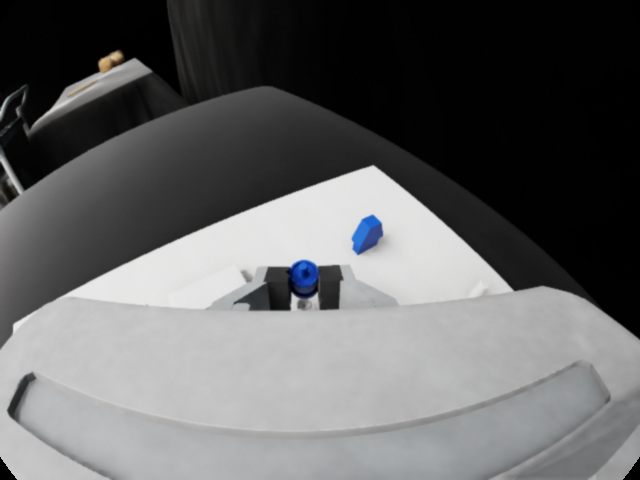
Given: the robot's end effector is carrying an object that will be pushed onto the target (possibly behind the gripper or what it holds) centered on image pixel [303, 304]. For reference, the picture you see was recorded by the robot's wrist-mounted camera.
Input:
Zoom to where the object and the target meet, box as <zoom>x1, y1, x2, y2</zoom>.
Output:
<zoom>250, 230, 350, 330</zoom>
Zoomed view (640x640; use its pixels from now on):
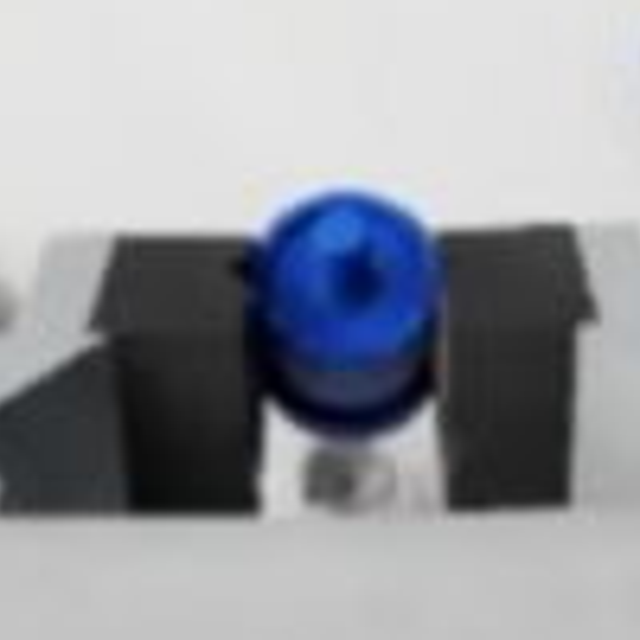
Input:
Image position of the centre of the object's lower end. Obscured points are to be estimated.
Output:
(349, 355)
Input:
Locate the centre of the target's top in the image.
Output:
(343, 475)
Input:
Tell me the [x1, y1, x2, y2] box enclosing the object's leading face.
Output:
[254, 269, 445, 445]
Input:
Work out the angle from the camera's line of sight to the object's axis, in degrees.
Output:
22
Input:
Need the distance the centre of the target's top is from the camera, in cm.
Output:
14.2 cm
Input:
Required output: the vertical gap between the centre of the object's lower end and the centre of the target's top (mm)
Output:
15.7
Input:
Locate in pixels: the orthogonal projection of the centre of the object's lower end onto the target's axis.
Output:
(342, 381)
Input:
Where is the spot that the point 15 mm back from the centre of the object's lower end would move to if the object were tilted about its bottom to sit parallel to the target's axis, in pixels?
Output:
(349, 242)
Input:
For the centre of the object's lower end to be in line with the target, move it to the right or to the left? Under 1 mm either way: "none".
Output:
none
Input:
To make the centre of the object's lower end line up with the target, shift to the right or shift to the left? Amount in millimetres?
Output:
0.6 mm left
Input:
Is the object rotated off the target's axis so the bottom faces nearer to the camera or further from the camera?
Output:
further
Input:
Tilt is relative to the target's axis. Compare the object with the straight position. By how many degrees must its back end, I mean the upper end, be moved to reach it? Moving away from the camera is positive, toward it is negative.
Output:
+9°
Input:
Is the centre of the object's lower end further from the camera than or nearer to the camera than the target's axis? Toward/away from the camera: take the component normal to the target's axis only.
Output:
further
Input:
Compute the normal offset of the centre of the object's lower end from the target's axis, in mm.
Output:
2.3
